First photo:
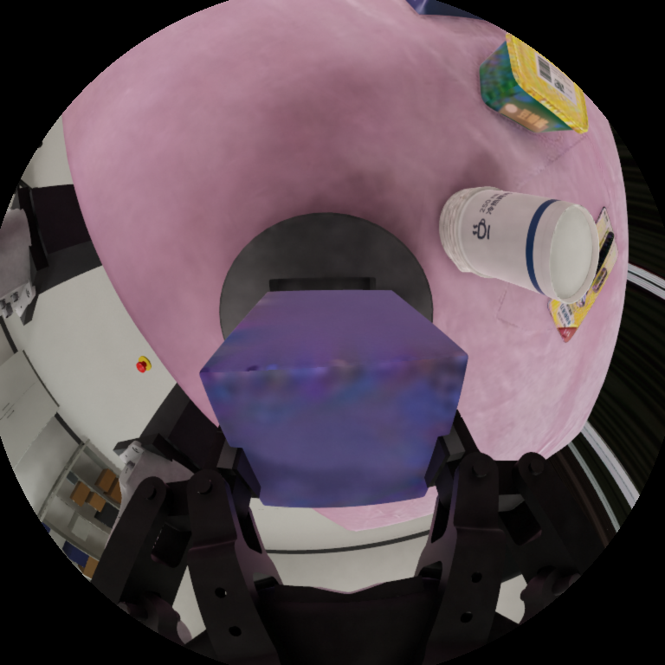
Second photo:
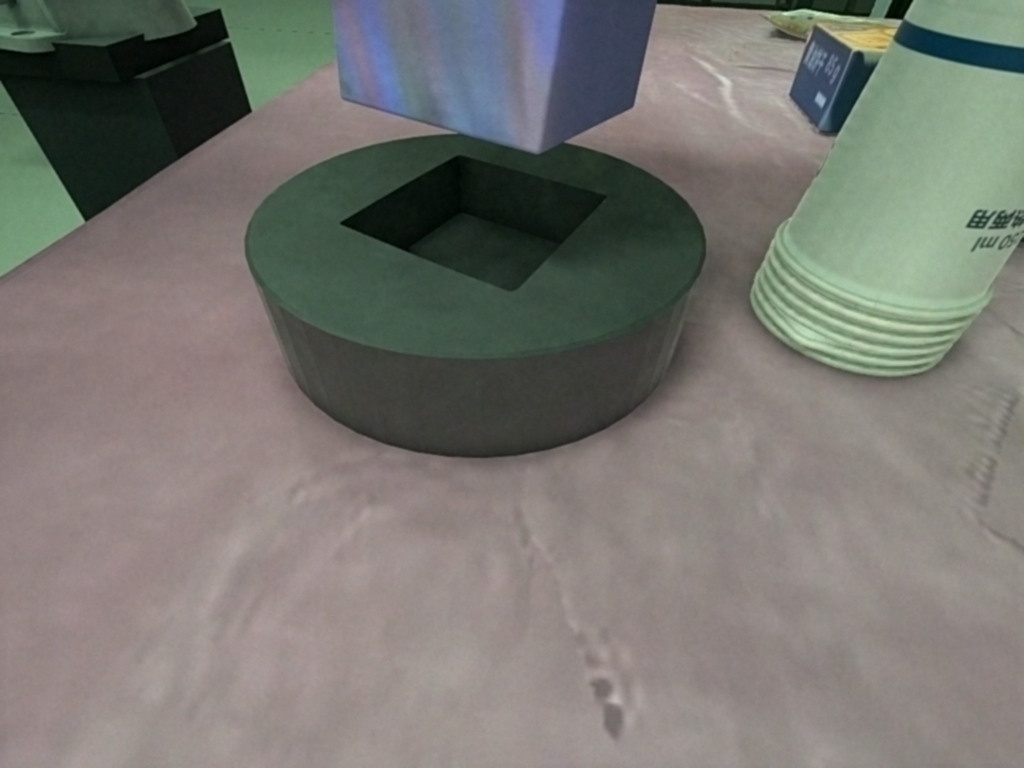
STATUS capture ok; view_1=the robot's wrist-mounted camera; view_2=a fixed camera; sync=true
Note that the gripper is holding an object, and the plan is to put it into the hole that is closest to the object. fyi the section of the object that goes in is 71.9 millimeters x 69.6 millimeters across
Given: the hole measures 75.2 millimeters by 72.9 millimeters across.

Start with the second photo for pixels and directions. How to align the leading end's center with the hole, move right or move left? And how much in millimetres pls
5.8 mm left

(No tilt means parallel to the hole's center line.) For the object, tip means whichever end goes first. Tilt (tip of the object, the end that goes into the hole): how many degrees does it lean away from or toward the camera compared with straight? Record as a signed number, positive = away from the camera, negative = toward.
-4°

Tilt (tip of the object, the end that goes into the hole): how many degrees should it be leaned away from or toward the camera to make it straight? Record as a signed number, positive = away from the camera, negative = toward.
4°

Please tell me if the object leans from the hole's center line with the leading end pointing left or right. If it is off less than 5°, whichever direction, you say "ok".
ok

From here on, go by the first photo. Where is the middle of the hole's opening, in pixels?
[325, 329]

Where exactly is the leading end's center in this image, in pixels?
[332, 352]

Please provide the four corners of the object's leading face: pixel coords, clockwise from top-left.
[266, 291], [397, 289], [386, 399], [280, 401]

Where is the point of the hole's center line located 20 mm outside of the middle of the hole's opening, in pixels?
[324, 344]

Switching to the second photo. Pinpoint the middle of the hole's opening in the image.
[480, 210]

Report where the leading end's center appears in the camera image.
[497, 105]

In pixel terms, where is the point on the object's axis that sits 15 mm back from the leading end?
[501, 48]

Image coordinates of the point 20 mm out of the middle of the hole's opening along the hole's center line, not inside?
[479, 152]

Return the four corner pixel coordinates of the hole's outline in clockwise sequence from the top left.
[329, 224], [458, 154], [614, 197], [512, 292]

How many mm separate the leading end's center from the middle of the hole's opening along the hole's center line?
34.5 mm

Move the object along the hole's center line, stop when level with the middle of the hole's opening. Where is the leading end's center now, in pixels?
[496, 210]

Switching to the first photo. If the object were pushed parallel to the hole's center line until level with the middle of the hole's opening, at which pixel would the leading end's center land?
[332, 325]

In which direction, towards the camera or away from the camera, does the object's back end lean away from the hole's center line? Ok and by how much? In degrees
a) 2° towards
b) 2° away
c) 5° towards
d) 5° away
c

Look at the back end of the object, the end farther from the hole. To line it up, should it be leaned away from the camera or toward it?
Away

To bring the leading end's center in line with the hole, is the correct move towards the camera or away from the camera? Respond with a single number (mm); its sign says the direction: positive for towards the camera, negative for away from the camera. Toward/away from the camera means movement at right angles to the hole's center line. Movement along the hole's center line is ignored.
-3.2

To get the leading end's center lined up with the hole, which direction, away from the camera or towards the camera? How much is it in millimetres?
3.2 mm away
